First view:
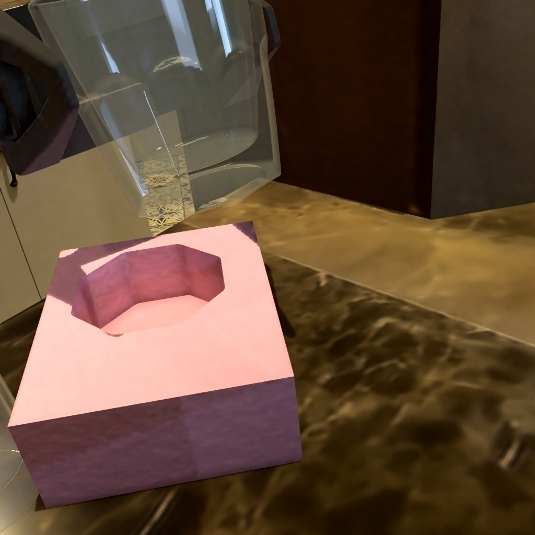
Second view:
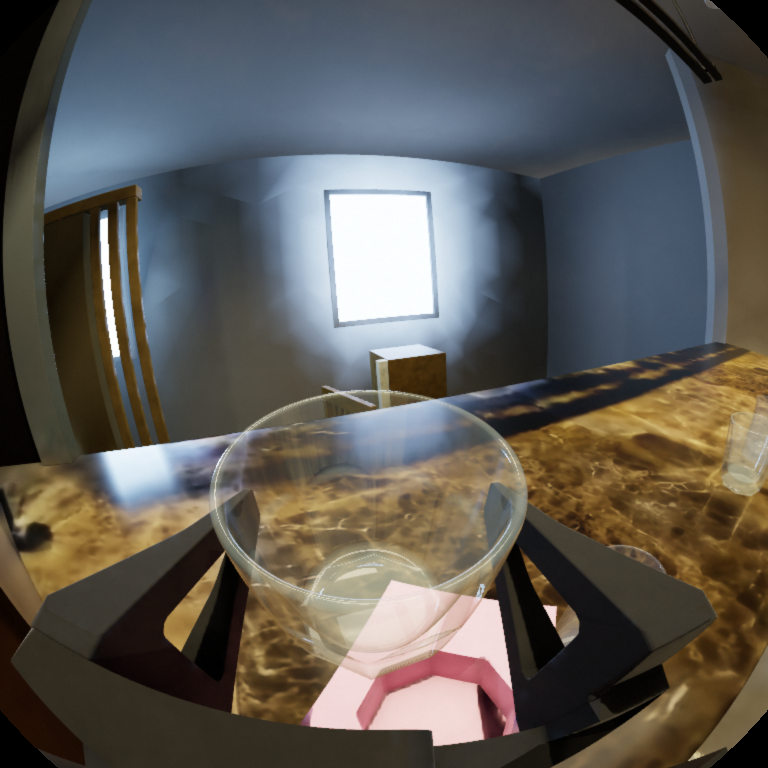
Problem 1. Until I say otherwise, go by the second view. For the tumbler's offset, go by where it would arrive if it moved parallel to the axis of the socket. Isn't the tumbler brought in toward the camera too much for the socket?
No
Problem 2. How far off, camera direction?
29.2 mm too far from the camera.
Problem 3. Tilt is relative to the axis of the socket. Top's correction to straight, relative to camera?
11° away from the camera.
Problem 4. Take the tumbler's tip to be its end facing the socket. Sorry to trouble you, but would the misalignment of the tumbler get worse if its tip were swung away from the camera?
Yes
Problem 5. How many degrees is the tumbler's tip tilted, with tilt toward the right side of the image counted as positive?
-4°
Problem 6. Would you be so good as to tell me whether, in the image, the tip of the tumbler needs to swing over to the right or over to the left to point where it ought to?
It needs to swing 4° over to the right.
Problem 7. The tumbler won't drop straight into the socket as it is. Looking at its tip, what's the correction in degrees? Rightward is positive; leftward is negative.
+4°
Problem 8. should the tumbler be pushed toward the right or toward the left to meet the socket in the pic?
toward the right
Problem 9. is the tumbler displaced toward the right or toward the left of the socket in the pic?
toward the left
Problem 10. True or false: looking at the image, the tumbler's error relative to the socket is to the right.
False
